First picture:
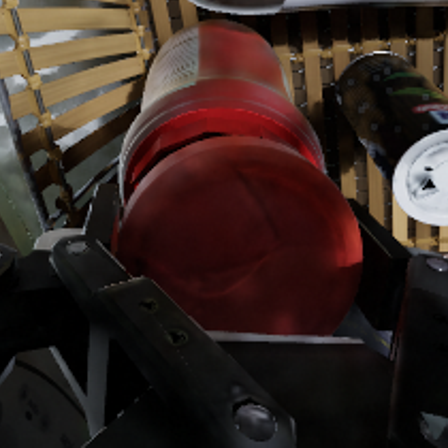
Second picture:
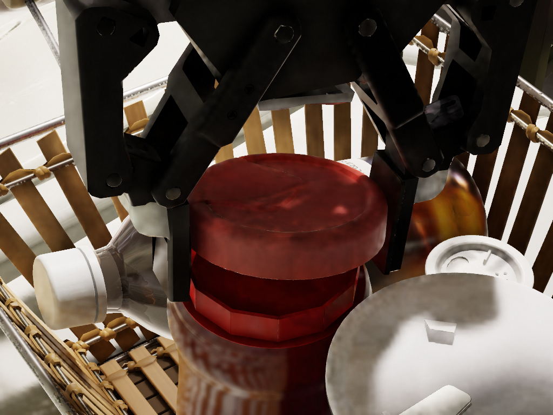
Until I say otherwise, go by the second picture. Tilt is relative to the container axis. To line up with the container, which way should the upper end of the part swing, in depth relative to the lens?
Toward the lens

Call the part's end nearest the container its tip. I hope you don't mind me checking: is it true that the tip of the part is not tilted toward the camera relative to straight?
No

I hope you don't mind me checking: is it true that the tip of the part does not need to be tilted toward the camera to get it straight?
Yes

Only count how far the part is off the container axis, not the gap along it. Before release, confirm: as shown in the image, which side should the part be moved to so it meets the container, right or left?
Left

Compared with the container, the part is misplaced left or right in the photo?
Right
